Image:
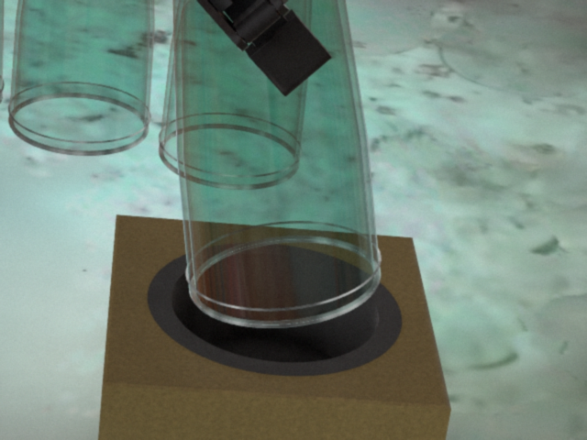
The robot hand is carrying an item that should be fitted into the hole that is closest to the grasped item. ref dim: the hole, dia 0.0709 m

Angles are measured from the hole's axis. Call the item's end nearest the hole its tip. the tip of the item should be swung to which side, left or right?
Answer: left
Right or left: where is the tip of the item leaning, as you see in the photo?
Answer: right
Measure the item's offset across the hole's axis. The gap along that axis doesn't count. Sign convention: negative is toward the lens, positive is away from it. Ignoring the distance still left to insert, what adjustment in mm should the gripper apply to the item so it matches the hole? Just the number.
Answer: 3
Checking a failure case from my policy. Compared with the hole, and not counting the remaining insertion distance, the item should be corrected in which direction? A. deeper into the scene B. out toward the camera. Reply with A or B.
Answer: A
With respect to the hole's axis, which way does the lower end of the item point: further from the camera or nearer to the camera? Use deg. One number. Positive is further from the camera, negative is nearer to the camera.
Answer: -2
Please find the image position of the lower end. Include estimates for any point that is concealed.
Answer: (285, 282)
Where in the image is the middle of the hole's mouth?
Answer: (275, 305)
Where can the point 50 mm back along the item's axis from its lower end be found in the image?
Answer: (272, 145)
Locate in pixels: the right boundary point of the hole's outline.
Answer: (378, 318)
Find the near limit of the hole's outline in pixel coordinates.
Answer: (267, 360)
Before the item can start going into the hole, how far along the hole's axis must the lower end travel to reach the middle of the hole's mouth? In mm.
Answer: 11 mm
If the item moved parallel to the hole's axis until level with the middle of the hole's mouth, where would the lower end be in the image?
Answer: (281, 311)
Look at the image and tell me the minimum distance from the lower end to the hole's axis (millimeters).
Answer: 4 mm
